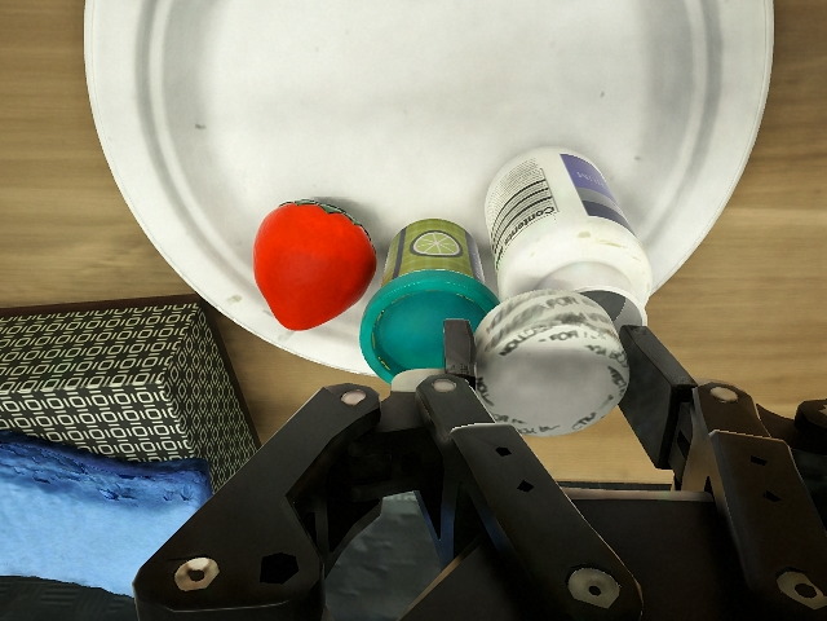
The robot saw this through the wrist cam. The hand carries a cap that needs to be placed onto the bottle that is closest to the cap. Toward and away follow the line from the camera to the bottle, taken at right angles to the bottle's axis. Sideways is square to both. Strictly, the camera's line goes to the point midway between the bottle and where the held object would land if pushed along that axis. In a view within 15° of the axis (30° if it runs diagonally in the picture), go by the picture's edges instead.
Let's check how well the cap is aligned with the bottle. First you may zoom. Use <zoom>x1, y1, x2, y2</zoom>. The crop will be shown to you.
<zoom>310, 100, 720, 510</zoom>
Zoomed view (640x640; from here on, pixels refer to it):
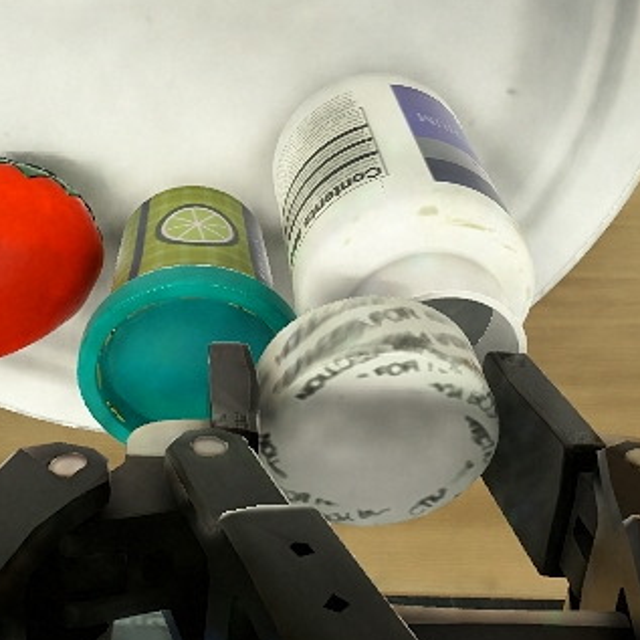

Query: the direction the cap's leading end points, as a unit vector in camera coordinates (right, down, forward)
[0.03, -0.59, 0.81]

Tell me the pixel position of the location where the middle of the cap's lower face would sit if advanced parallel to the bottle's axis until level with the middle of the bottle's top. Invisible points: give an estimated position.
(360, 371)

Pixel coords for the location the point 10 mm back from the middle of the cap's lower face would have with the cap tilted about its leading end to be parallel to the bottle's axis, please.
(372, 419)

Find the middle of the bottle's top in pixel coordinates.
(437, 364)

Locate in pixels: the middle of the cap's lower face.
(362, 381)

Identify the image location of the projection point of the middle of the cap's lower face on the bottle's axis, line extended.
(440, 373)

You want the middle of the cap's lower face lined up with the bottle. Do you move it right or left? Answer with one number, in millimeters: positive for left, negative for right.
-13.1

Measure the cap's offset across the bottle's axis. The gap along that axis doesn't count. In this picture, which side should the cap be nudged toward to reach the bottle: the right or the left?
It should be nudged toward the right.

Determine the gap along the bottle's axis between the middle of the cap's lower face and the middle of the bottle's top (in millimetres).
2.6
